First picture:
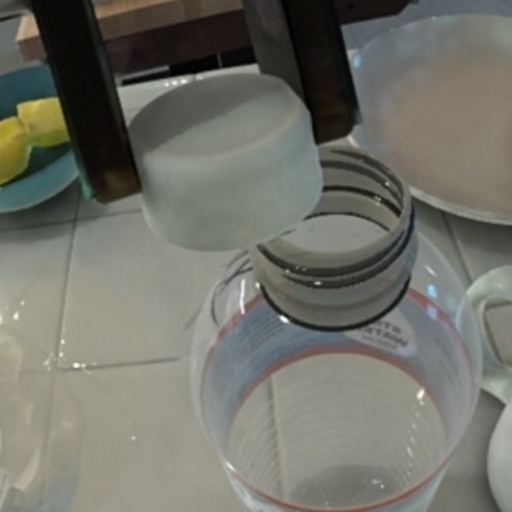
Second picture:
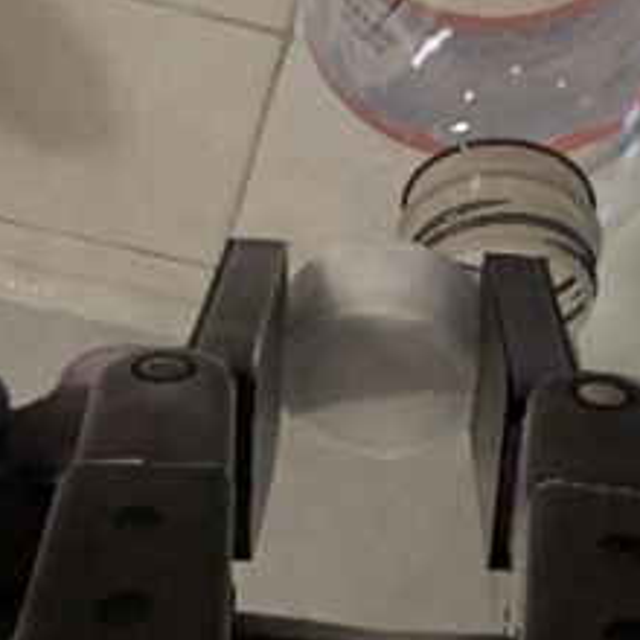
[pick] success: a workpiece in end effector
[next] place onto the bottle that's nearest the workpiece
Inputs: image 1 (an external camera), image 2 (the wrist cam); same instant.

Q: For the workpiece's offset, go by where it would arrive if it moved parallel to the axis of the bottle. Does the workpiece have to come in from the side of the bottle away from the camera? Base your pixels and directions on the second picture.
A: No
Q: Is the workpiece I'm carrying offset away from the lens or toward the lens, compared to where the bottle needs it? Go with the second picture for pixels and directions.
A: It's offset toward the lens.
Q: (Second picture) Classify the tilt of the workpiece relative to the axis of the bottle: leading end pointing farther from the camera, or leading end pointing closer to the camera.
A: Farther
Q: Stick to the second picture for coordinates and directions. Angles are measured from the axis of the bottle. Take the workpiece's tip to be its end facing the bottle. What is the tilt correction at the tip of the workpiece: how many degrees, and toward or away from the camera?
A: 8° toward the camera
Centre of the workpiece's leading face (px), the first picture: (232, 191)
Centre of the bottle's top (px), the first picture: (331, 194)
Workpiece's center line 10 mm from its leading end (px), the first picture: (218, 131)
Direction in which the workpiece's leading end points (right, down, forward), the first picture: [0.19, 0.81, 0.56]
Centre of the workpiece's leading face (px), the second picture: (385, 317)
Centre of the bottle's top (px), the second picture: (497, 306)
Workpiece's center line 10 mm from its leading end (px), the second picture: (381, 374)
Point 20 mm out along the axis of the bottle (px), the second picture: (497, 437)
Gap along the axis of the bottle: 5 mm
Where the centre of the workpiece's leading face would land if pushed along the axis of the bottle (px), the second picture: (387, 286)
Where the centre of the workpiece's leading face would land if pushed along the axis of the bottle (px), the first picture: (237, 215)
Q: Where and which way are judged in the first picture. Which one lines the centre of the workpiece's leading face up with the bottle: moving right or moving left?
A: Right
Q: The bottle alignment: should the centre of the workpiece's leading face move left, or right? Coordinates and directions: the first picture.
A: Right
